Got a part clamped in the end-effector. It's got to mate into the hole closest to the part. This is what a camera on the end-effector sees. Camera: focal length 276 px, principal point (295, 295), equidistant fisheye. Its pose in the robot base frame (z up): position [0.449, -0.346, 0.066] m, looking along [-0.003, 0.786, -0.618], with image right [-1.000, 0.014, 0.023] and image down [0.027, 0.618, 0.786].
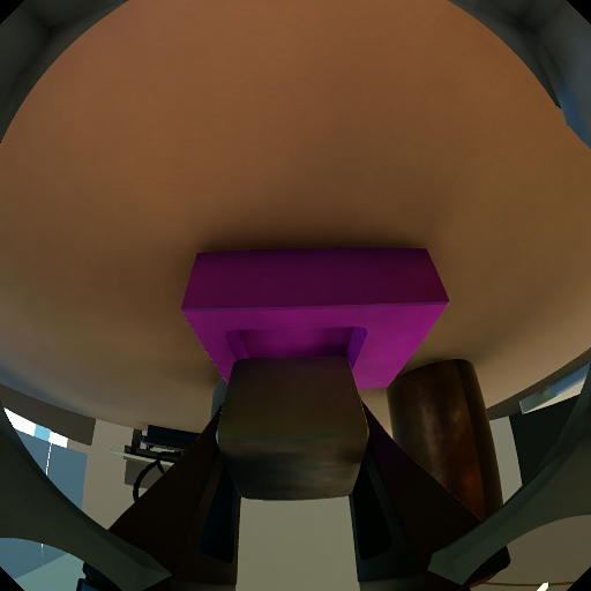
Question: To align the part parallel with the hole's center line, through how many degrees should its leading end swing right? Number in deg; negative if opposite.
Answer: 0.4
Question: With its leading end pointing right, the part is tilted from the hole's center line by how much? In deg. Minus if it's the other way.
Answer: -0.4
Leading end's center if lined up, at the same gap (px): (297, 387)
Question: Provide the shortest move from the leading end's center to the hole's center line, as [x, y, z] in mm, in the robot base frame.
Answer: [-2.1, -9.1, 0.0]
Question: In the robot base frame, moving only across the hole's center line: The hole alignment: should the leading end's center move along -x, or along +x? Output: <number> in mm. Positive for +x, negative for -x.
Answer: -2.1
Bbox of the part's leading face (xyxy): [234, 352, 347, 426]
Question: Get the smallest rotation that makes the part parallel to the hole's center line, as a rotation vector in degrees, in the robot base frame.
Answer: [-27, 1, 0]
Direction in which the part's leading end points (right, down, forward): [-0.02, -0.41, 0.91]
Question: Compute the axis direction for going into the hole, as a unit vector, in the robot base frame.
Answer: [0.00, 0.00, -1.00]
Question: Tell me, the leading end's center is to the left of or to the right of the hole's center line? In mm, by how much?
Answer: Left, 2.0 mm
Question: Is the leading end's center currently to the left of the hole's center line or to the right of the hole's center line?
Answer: Left
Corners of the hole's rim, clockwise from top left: (221, 329), (370, 325), (348, 379), (246, 382)
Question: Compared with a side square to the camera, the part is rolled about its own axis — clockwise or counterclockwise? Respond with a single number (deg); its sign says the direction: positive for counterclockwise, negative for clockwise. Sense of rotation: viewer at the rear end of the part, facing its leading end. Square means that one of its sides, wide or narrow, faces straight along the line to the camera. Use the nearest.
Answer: 0.7
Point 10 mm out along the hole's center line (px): (297, 386)
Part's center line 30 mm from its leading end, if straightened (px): (293, 474)
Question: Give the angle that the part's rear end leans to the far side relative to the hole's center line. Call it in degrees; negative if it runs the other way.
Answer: -27.3
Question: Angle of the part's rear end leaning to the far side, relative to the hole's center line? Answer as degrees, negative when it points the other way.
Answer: -27.3
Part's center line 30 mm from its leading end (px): (293, 463)
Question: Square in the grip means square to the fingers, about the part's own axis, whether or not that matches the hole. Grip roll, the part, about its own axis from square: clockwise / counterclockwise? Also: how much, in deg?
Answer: Counterclockwise, 0.7°
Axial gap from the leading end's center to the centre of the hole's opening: 10.5 mm
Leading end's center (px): (292, 395)
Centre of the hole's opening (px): (296, 360)
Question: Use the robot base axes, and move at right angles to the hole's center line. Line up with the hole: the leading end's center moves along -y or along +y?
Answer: -y
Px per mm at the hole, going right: 2.8
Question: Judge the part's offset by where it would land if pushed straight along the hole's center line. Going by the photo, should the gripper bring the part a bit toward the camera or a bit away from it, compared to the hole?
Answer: A bit toward the camera, 9.1 mm.
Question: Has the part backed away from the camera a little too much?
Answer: Yes
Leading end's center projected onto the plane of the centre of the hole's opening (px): (291, 370)
